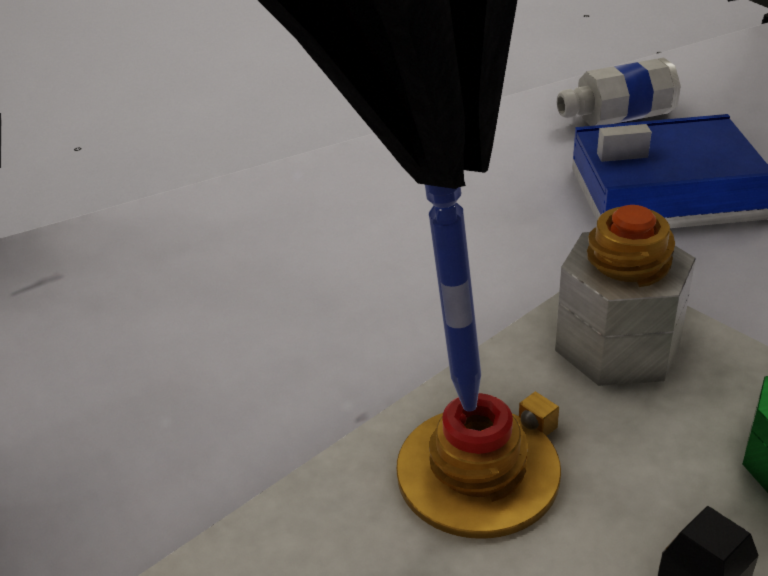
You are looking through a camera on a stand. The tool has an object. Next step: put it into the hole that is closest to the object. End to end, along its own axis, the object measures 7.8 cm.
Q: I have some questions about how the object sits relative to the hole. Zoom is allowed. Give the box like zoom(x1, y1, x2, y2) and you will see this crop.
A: zoom(420, 300, 550, 430)
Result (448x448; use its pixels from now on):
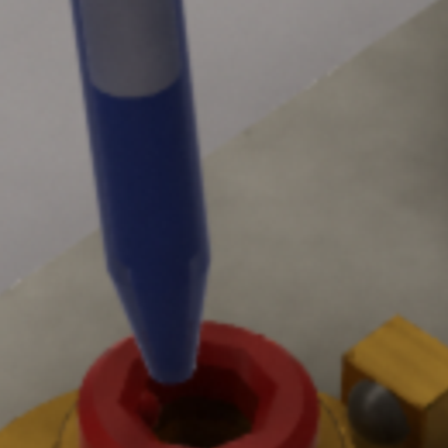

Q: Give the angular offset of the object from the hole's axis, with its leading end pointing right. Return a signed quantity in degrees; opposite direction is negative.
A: 5

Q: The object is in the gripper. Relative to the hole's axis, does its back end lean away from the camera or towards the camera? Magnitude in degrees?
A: Away, 3 degrees

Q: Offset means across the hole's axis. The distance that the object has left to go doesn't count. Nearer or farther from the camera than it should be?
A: farther

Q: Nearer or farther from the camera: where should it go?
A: nearer

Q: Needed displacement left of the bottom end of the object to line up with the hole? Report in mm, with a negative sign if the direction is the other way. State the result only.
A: -1.9

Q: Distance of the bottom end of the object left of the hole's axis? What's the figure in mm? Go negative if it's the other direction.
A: 1.9
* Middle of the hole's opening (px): (197, 394)
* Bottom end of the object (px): (172, 370)
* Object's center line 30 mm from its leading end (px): (132, 45)
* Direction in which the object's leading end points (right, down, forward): [0.14, 0.82, 0.55]
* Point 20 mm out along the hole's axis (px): (198, 193)
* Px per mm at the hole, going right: 13.5
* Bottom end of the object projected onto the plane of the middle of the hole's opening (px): (172, 386)
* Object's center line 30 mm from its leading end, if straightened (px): (171, 58)
